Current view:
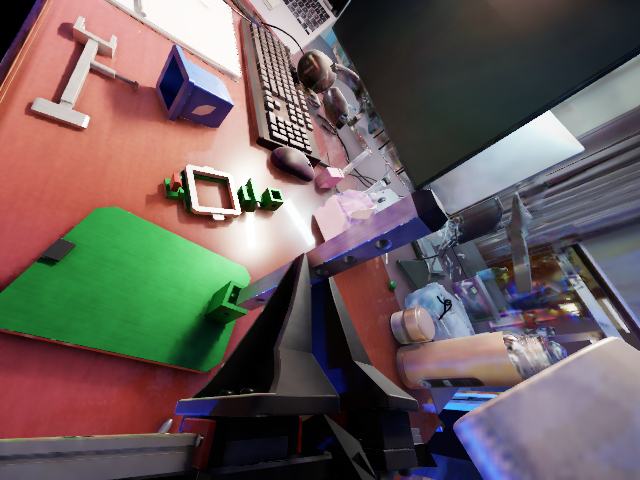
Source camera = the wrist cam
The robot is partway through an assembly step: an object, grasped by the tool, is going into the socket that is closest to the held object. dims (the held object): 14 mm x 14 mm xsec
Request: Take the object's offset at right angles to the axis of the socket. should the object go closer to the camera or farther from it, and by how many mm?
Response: farther from the camera, 7.2 mm
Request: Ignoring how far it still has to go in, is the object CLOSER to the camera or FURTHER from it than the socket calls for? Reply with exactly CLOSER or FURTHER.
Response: CLOSER
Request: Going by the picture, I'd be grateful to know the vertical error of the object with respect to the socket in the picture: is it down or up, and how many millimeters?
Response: Down, 5.2 mm
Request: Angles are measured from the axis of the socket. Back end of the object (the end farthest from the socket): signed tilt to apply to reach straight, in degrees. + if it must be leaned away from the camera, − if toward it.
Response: -4°
